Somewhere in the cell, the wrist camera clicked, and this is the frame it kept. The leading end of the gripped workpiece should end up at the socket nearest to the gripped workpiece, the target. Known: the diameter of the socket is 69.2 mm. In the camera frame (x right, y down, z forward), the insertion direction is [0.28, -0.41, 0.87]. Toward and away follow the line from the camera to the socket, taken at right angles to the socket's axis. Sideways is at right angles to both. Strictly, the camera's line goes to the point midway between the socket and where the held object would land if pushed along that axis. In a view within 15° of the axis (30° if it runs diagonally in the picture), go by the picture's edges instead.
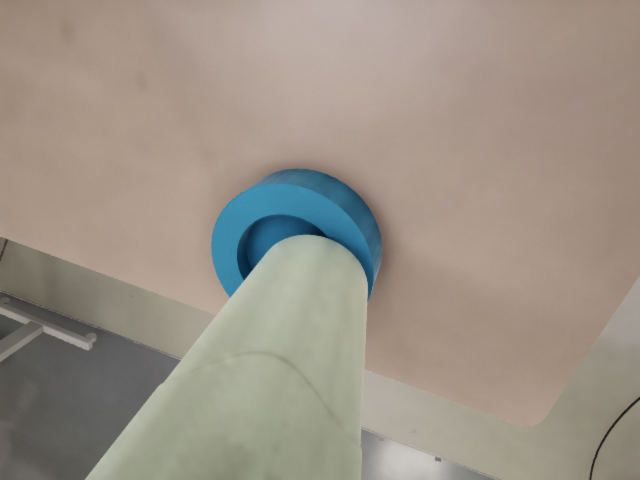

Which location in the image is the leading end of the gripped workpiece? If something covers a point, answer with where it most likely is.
x=312, y=282

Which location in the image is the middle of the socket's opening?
x=288, y=266

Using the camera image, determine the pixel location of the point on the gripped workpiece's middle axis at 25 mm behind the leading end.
x=303, y=306

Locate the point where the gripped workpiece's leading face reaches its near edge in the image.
x=340, y=243

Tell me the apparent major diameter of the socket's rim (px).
112

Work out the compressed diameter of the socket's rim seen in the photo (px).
92

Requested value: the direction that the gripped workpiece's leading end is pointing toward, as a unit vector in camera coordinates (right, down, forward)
[0.19, -0.46, 0.87]

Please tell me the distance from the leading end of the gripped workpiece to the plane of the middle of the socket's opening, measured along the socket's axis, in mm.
3.0

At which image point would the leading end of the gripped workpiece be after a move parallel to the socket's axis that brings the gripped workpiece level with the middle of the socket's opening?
x=314, y=279

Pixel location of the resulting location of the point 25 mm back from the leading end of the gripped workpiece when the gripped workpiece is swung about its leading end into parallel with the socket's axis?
x=299, y=304
